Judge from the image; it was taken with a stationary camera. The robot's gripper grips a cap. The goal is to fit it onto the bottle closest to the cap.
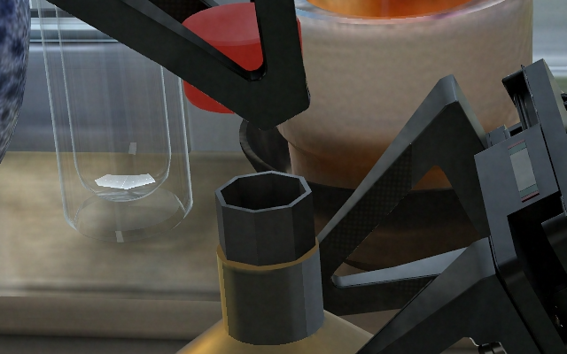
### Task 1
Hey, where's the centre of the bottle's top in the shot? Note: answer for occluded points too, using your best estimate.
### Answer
(262, 191)
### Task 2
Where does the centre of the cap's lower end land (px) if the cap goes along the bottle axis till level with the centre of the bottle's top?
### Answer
(253, 192)
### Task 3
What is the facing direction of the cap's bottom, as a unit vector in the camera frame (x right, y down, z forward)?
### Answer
[0.08, 0.90, 0.42]
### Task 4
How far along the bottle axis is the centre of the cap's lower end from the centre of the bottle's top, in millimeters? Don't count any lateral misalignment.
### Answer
29.3 mm
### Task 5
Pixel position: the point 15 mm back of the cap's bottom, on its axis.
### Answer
(240, 39)
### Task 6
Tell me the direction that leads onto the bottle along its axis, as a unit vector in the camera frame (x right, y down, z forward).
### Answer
[0.07, 0.91, 0.42]
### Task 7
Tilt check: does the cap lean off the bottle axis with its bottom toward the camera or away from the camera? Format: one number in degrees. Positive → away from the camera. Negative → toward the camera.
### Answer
1
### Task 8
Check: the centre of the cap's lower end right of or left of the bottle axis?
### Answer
Left
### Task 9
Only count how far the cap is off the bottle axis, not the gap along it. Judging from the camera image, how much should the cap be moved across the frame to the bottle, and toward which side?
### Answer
2.5 mm toward the right
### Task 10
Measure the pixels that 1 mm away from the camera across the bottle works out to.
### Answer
1.6
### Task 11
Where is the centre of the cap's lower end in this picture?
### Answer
(245, 92)
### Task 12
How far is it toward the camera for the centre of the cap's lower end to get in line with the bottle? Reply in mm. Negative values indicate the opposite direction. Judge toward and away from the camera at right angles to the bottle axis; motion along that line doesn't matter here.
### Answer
-0.4
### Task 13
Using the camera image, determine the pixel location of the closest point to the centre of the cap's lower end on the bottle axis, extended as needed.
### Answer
(254, 90)
